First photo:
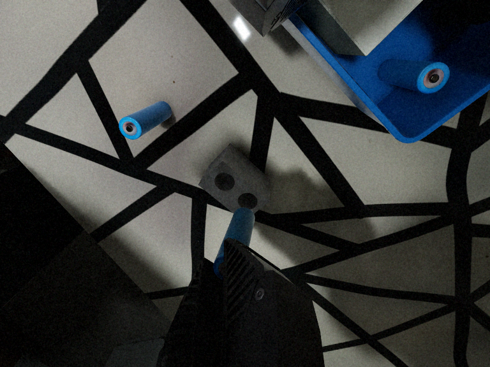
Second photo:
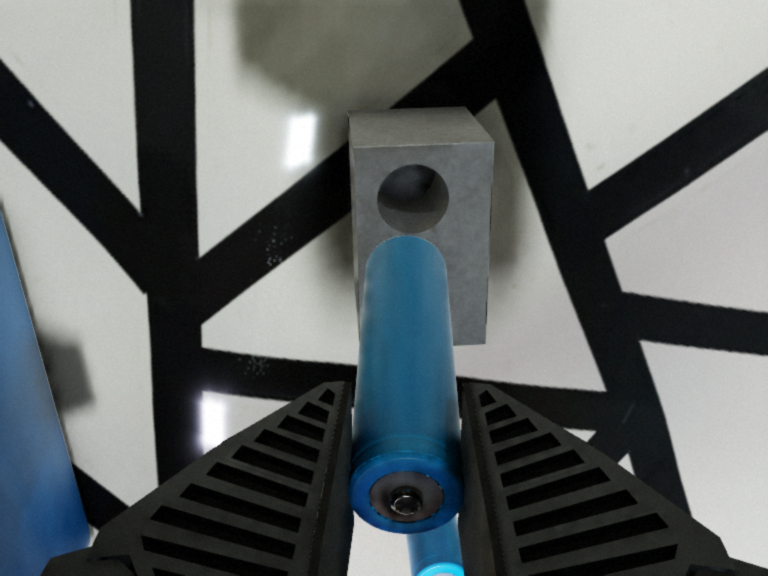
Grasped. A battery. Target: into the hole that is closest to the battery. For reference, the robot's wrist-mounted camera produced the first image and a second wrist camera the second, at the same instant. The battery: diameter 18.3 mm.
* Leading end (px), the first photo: [244, 217]
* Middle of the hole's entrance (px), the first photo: [247, 201]
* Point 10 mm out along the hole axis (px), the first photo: [246, 207]
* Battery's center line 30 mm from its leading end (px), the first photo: [238, 236]
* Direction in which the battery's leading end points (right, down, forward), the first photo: [0.13, -0.33, 0.94]
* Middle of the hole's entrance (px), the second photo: [413, 199]
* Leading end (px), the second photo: [405, 269]
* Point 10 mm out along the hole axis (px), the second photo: [417, 211]
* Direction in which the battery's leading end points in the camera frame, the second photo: [0.02, -0.55, 0.84]
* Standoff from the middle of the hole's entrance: 35 mm
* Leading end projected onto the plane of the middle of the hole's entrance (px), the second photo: [393, 217]
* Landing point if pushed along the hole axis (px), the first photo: [247, 195]

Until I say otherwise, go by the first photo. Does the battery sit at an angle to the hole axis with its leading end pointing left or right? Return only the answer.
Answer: Right

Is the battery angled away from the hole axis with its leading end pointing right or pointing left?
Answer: Right

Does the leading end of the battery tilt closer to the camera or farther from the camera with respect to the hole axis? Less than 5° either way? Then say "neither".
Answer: Farther

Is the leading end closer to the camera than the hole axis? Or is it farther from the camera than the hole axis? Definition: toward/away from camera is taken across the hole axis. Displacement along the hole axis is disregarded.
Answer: Closer
